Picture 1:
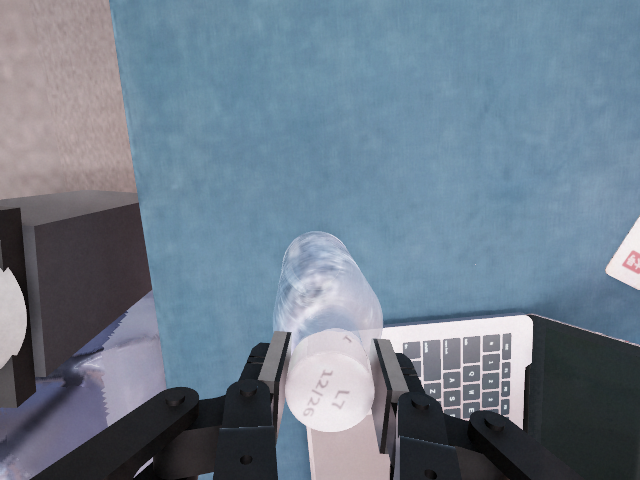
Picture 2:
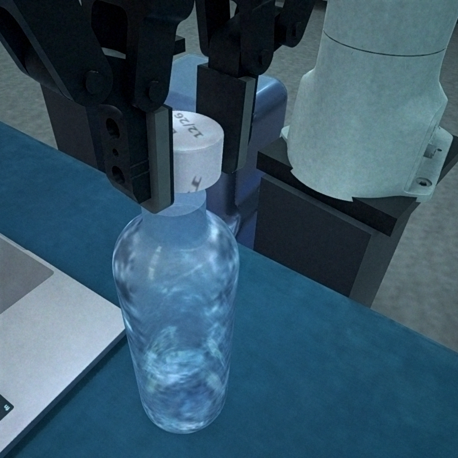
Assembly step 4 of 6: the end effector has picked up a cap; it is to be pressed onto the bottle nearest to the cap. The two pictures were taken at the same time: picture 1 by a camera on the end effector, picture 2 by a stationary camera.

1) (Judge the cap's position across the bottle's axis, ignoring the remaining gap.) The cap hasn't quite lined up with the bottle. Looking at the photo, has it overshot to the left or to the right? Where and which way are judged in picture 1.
It has overshot to the left.
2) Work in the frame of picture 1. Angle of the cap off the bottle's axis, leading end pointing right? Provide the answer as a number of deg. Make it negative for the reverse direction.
4
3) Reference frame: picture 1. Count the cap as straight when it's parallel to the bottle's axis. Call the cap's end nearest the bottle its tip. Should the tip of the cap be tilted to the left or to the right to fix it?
The tip should be tilted to the left.
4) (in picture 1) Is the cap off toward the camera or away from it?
toward
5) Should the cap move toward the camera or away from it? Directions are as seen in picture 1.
away
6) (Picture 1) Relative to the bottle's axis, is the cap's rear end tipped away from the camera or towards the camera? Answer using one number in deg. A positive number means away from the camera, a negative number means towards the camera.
-1
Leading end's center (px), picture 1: [329, 368]
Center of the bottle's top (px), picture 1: [334, 356]
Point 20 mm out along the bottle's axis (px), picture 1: [339, 383]
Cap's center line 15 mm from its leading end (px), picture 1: [329, 391]
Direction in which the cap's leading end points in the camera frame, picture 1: [0.03, -0.19, 0.98]
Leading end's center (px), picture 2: [178, 169]
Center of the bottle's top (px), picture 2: [173, 194]
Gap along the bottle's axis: 0.0107 m
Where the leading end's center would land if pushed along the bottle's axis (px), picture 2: [180, 192]
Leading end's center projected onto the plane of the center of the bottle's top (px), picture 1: [327, 355]
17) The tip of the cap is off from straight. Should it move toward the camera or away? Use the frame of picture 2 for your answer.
away
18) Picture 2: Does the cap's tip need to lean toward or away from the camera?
It needs to lean away from the camera.
